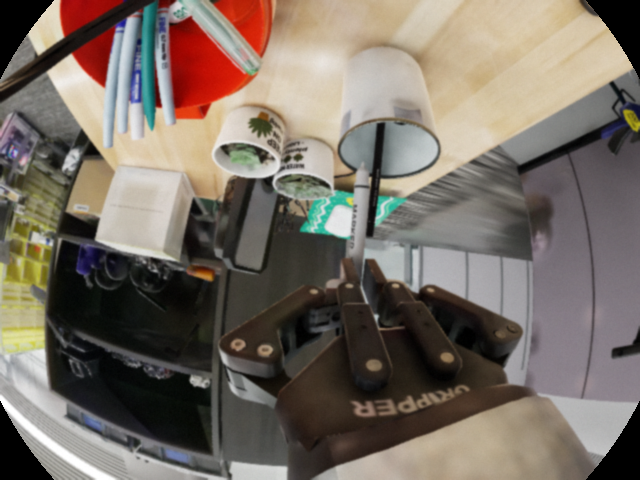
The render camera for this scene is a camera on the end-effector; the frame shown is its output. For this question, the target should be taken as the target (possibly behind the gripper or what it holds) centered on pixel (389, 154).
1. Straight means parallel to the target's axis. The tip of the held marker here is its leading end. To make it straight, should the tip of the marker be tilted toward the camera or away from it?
The tip should be tilted 21° away from the camera.
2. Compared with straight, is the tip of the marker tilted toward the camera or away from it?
The tip is tilted 21° toward the camera.
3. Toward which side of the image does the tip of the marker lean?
Right
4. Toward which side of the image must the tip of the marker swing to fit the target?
Left
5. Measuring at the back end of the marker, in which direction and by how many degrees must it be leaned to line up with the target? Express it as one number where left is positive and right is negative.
-3°
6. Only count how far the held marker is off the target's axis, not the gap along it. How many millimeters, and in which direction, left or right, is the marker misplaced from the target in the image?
19 mm, left
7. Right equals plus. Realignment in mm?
19 mm
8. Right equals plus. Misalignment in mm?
-19 mm
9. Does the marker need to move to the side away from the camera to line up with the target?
Yes
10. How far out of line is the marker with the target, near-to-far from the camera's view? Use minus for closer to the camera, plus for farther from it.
-5 mm
